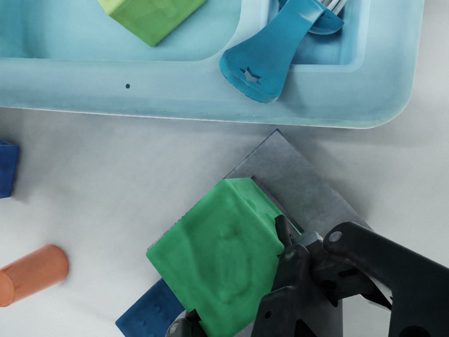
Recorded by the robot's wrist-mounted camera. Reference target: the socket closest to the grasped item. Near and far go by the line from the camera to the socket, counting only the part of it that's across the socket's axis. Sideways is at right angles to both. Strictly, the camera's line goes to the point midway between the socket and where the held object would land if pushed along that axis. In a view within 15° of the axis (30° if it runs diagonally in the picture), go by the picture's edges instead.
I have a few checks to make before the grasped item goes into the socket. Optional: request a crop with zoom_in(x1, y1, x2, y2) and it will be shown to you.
zoom_in(170, 100, 370, 300)
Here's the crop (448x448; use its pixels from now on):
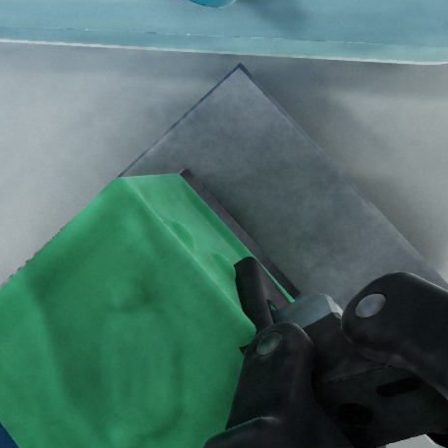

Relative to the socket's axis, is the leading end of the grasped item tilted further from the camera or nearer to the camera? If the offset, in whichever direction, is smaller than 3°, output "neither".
neither

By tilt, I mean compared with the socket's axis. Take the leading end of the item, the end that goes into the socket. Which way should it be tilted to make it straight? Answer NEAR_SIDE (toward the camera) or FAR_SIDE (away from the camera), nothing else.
NEAR_SIDE

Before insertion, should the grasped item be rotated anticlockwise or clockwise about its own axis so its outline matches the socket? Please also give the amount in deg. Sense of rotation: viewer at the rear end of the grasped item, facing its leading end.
clockwise, 1°

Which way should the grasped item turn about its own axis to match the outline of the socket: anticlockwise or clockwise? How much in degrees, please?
clockwise, 1°

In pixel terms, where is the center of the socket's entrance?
(178,300)

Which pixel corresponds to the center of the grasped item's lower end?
(171,309)

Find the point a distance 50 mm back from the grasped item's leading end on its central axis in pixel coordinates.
(114,365)

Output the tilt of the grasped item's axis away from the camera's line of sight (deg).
19°

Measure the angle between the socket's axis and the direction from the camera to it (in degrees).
18°

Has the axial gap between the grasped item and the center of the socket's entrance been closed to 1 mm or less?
no

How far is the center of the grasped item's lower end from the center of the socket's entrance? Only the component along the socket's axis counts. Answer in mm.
9 mm

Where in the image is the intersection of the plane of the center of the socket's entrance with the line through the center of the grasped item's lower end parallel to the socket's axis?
(176,300)

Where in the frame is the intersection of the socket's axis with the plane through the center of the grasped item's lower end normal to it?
(174,309)
